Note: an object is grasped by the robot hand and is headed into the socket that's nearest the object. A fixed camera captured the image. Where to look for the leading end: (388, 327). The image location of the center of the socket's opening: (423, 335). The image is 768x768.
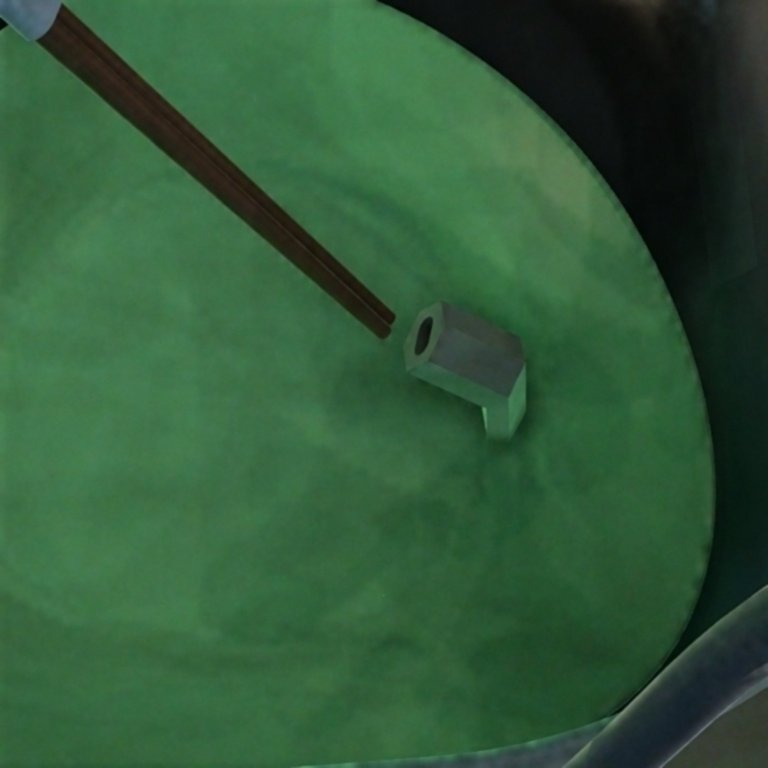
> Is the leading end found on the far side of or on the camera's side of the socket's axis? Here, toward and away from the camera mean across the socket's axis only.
far side
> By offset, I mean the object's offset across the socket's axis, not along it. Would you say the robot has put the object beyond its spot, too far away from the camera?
Yes
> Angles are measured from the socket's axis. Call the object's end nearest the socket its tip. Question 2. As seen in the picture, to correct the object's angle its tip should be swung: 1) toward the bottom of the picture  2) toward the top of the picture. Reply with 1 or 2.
2
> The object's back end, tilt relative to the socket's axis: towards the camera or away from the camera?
towards
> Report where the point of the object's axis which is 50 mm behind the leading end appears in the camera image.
(253, 205)
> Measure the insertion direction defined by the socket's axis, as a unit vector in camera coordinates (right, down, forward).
[0.83, 0.38, 0.41]
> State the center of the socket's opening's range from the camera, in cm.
57.3 cm
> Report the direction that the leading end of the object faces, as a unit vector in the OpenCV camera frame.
[0.60, 0.53, 0.60]
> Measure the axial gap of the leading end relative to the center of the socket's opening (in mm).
7.8 mm
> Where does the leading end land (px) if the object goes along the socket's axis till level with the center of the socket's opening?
(415, 339)
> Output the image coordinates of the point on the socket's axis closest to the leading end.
(396, 323)
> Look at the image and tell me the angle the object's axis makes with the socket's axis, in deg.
19 deg
